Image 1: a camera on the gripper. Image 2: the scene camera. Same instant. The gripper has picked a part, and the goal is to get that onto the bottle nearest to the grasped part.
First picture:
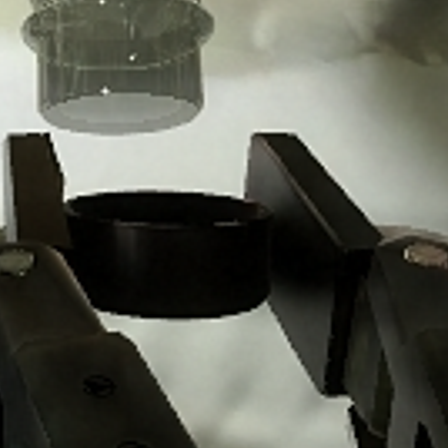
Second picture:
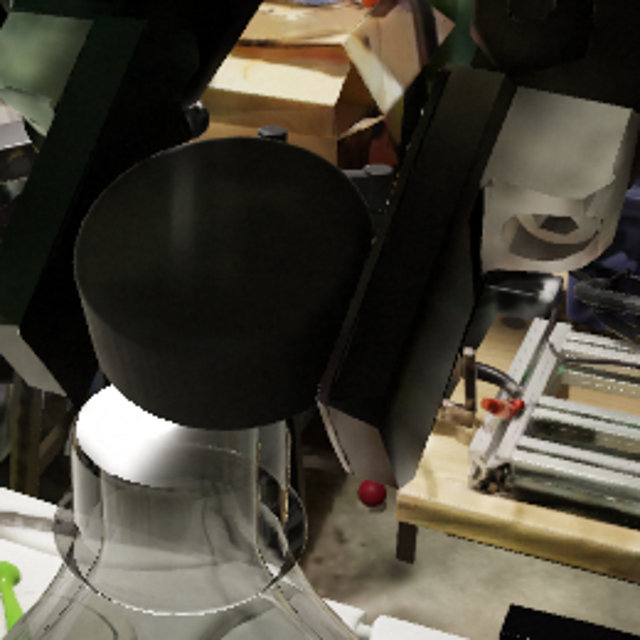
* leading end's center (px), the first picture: (163, 206)
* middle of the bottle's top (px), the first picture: (119, 116)
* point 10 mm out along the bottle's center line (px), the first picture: (120, 181)
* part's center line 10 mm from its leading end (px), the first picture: (163, 275)
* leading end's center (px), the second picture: (234, 316)
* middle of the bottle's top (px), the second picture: (178, 423)
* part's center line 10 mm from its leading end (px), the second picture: (223, 250)
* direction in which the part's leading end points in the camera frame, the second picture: [0.13, 0.65, 0.75]
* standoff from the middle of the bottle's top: 13.9 mm
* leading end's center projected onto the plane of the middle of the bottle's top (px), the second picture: (233, 426)
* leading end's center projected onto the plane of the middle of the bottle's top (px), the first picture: (160, 114)
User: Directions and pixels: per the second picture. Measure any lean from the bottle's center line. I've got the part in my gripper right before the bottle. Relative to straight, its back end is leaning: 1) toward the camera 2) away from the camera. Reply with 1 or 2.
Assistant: 1
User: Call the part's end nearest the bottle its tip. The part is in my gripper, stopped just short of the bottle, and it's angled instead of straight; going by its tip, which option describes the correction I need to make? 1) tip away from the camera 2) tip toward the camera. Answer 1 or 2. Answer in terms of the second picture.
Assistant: 2
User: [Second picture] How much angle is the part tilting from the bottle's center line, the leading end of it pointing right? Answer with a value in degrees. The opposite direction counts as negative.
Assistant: 7
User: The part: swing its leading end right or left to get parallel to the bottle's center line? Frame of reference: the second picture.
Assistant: left
